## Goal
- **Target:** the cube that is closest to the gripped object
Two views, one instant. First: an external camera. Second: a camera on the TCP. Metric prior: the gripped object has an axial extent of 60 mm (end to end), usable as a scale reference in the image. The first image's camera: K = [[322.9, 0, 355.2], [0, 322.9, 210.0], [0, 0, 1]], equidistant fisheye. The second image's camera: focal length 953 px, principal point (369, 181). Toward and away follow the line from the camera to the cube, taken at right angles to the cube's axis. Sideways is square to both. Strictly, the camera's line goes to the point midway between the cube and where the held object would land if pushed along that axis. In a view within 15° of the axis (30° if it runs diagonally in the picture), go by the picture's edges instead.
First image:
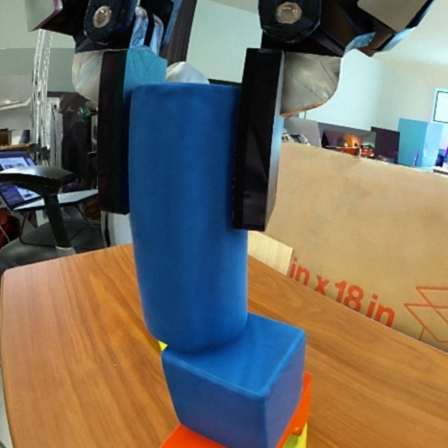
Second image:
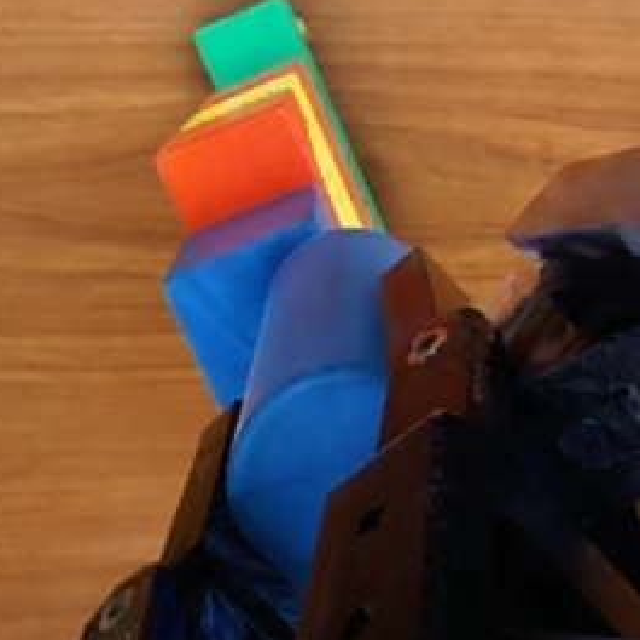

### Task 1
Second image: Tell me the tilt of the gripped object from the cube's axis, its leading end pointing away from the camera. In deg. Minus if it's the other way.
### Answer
0.8
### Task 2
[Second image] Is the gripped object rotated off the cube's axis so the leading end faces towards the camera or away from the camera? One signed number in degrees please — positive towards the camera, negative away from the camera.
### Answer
-0.8
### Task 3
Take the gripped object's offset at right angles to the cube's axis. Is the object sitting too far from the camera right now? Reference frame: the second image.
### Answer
No
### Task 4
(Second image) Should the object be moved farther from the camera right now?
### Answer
Yes
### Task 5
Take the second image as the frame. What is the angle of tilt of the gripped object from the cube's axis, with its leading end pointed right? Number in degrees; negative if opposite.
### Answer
1.1
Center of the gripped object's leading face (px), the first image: (196, 316)
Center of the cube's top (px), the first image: (235, 340)
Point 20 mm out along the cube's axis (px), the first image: (232, 273)
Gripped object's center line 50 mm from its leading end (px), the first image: (191, 131)
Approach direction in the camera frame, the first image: [-0.14, 0.96, 0.26]
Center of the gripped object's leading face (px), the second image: (351, 309)
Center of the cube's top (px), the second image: (268, 325)
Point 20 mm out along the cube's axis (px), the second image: (259, 372)
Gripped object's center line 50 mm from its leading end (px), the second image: (351, 445)
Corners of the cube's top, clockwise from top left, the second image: (155, 283), (313, 218), (378, 365), (225, 426)
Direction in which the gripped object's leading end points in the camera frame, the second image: [-0.02, -0.21, 0.98]
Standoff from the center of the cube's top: 0.07 cm
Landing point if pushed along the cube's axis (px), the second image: (351, 307)
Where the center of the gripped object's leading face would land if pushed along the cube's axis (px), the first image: (196, 317)
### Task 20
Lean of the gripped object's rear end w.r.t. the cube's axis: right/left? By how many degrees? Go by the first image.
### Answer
Left, 0.2°
